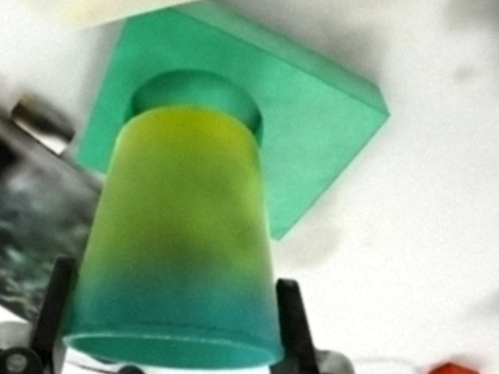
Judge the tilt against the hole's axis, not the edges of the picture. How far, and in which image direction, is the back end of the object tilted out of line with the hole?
5° to the right
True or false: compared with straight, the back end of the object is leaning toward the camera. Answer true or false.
false
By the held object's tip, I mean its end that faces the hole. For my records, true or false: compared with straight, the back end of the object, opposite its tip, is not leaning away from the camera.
False
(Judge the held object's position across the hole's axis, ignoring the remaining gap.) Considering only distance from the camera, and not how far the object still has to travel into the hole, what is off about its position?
It is too close to the camera
